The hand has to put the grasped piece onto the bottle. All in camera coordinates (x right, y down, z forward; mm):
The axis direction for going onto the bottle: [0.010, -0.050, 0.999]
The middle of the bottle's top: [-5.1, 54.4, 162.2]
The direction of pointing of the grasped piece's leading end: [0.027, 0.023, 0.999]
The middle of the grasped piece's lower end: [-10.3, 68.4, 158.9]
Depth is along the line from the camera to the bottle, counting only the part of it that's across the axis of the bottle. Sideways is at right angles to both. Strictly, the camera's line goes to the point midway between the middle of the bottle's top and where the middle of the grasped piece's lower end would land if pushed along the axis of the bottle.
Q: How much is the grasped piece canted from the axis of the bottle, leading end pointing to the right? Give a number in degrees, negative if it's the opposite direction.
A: 2

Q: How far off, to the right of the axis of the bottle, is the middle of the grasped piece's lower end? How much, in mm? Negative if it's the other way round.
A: -3.2

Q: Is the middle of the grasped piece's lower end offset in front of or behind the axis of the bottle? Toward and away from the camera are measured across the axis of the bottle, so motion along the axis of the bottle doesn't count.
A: behind

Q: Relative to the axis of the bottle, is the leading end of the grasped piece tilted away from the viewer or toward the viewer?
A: away
